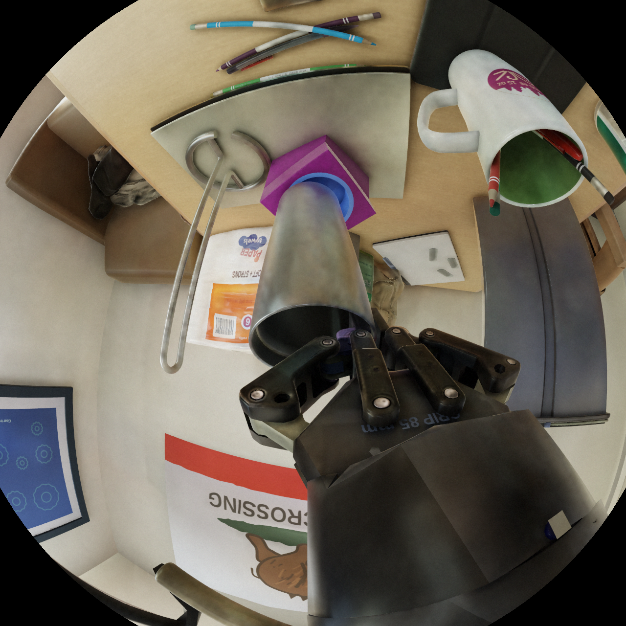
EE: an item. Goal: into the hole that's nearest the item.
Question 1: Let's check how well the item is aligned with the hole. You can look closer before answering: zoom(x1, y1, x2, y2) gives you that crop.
zoom(170, 100, 460, 390)
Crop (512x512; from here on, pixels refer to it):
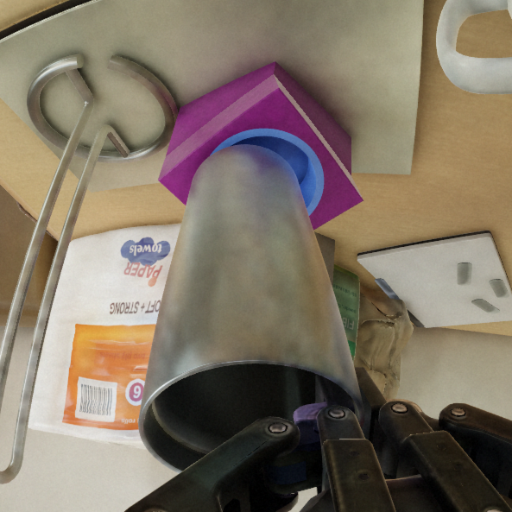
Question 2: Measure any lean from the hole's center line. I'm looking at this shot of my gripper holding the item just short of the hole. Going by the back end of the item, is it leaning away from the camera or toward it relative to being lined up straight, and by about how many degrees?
Toward the camera, 2°
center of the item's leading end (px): x=244, y=193
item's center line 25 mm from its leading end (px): x=245, y=210
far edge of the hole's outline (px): x=266, y=228
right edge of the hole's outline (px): x=316, y=182
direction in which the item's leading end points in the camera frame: [-0.03, -0.76, 0.65]
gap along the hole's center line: 11.4 mm
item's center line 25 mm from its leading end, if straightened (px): x=245, y=211
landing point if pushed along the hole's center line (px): x=244, y=186
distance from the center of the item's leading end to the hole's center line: 12.8 mm
